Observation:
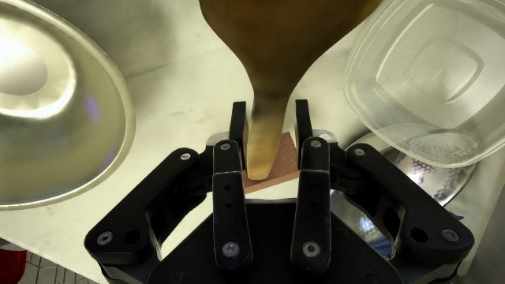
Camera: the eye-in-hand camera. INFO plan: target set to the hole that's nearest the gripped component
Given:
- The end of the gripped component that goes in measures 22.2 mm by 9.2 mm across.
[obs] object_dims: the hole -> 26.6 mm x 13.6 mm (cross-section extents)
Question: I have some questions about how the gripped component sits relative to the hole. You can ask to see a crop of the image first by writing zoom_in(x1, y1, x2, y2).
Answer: zoom_in(220, 120, 320, 220)
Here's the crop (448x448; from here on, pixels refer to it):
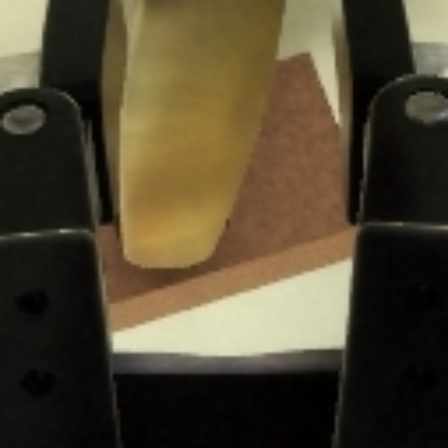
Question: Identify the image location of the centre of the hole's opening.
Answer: [171, 222]
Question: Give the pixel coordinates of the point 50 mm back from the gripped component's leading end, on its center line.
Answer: [177, 188]
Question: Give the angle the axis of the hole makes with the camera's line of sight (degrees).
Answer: 16.3°
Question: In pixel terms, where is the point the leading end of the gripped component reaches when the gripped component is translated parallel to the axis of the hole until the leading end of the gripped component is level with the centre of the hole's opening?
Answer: [166, 251]
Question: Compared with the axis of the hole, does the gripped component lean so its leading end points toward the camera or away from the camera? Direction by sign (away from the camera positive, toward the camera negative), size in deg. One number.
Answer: 1.0
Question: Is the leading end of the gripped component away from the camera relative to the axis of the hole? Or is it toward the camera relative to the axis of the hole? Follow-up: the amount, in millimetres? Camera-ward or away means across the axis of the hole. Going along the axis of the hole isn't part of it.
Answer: Toward, 7 mm
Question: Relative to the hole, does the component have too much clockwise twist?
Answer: Yes.
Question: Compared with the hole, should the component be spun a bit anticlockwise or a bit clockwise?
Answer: anticlockwise
